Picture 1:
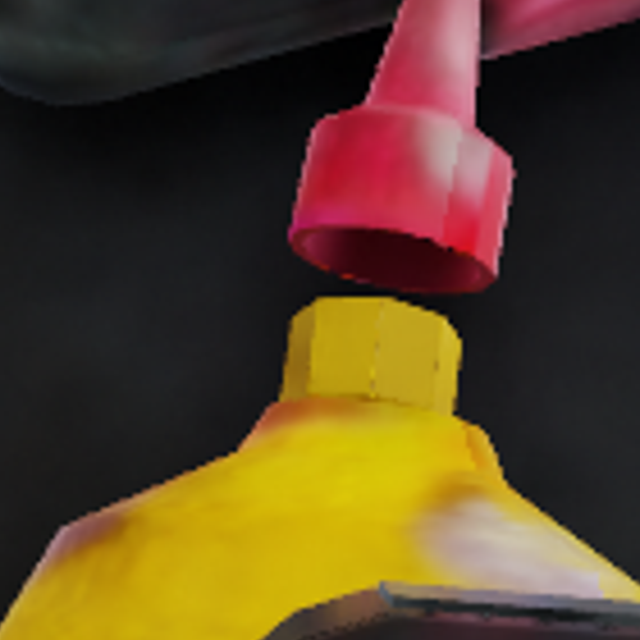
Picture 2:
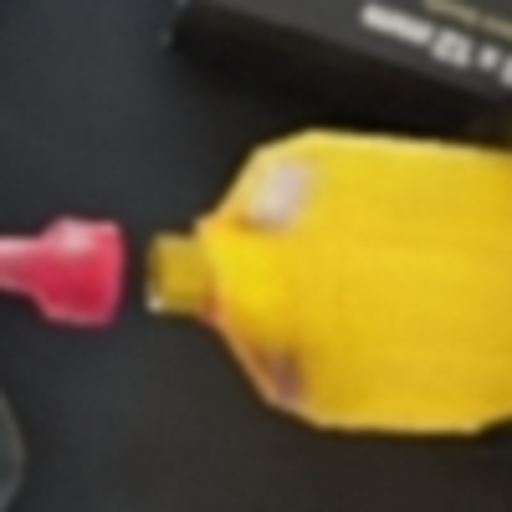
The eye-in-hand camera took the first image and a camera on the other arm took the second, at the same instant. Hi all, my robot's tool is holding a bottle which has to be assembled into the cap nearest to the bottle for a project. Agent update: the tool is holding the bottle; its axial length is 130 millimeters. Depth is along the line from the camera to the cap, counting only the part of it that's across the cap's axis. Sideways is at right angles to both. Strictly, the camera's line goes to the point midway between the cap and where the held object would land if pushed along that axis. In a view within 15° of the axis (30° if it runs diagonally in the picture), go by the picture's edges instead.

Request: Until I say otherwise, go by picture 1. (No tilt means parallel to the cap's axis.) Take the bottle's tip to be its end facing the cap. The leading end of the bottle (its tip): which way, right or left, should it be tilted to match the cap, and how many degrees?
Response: Right, 4°
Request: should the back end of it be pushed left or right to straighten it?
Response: left
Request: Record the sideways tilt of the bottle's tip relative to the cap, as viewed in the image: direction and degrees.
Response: Left, 4°
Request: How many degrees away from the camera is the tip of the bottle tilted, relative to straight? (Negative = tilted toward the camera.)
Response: 7°
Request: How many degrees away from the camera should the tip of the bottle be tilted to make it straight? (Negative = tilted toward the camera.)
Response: -7°
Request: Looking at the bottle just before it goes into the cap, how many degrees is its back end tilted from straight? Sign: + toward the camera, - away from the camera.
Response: +7°
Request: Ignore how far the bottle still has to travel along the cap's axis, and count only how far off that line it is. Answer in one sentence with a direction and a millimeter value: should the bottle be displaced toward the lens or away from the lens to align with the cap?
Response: It should be displaced 5.6 mm away from the lens.
